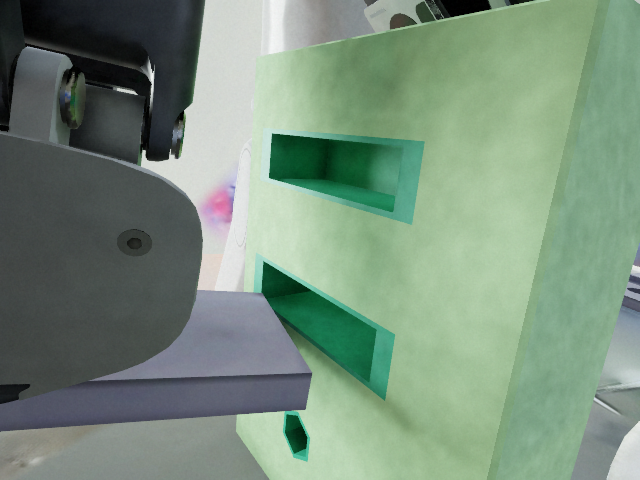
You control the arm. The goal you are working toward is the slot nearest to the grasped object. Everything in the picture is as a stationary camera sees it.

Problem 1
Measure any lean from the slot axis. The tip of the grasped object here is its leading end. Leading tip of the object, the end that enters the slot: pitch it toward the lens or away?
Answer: Away

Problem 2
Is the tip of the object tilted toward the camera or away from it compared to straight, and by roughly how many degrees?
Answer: Toward the camera, 11°

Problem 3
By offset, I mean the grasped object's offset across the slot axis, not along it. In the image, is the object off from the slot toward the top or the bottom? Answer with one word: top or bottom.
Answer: bottom

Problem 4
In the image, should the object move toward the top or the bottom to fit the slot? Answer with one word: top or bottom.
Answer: top

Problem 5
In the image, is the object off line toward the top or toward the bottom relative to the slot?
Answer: Toward the bottom

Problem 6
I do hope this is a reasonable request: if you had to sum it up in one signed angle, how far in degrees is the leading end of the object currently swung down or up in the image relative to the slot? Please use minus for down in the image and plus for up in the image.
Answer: -12°

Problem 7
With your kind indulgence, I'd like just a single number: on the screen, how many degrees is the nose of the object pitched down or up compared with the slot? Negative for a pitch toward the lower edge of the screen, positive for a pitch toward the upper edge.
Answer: -12°

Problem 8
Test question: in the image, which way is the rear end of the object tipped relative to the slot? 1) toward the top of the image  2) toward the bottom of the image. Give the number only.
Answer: 1

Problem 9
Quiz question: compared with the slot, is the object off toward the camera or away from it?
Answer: Away from it

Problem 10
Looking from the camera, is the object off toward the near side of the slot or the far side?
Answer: Far side

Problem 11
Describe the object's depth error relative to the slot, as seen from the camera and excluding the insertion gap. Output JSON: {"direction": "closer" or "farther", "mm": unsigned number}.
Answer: {"direction": "farther", "mm": 4.3}
